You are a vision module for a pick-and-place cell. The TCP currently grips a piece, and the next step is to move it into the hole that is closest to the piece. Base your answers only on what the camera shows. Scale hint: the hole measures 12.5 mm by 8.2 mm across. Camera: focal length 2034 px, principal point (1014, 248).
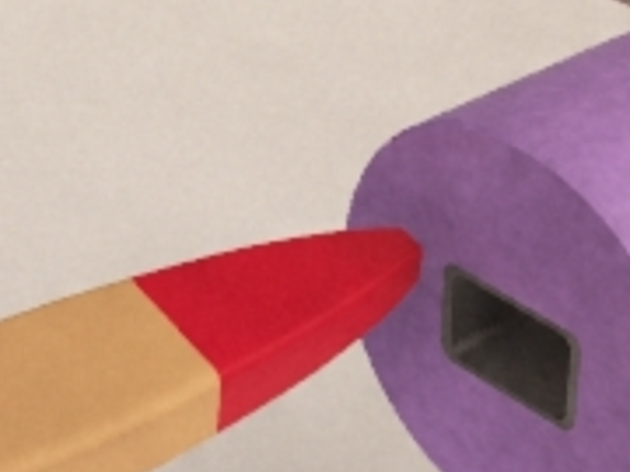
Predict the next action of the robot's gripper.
Swing the piece's rear end 3° toward the bottom of the picture and 6° to the near side, pivoting on its leading end. Turn it 11° counterclockwise, as seen from its rear end. Move the piece 10 mm toward the bottom of the picture. Then guide it straight in.

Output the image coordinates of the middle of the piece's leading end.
(409, 255)

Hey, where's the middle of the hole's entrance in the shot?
(509, 347)

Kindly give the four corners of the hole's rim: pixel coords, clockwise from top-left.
(452, 270), (571, 340), (565, 424), (449, 353)

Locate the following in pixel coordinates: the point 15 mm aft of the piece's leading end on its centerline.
(234, 329)

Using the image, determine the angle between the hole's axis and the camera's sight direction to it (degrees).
54

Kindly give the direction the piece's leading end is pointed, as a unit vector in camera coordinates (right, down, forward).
[0.63, -0.35, 0.69]

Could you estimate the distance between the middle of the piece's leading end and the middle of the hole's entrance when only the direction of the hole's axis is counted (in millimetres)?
3

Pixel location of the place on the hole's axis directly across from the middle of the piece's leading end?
(476, 365)

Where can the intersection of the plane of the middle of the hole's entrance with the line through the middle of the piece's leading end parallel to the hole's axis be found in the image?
(442, 238)
